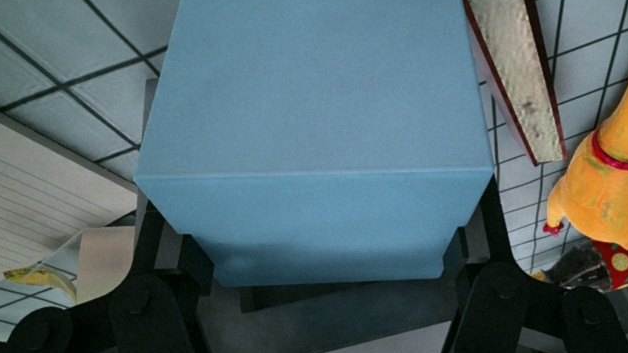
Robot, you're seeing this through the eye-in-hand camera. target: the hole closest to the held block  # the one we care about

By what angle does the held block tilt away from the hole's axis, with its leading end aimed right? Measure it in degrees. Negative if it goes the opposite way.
0
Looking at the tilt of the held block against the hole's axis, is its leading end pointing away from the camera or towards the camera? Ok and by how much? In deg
Away, 4°
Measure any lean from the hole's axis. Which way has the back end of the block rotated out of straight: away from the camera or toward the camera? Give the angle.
Toward the camera, 4°
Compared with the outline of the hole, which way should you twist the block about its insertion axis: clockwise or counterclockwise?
Twist it counterclockwise.
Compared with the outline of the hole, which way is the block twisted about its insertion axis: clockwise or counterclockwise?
It's twisted clockwise.
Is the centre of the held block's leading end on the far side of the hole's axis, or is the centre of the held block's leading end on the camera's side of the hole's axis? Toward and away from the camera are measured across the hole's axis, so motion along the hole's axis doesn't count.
Far side
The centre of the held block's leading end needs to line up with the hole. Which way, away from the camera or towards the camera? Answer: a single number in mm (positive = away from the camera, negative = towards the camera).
-0.9
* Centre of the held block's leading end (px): (333, 190)
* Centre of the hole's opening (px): (332, 198)
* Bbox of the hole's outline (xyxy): [228, 114, 455, 314]
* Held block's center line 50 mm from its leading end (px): (326, 102)
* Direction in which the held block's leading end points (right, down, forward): [-0.05, 0.54, 0.84]
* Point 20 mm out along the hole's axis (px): (330, 166)
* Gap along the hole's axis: 4.2 mm
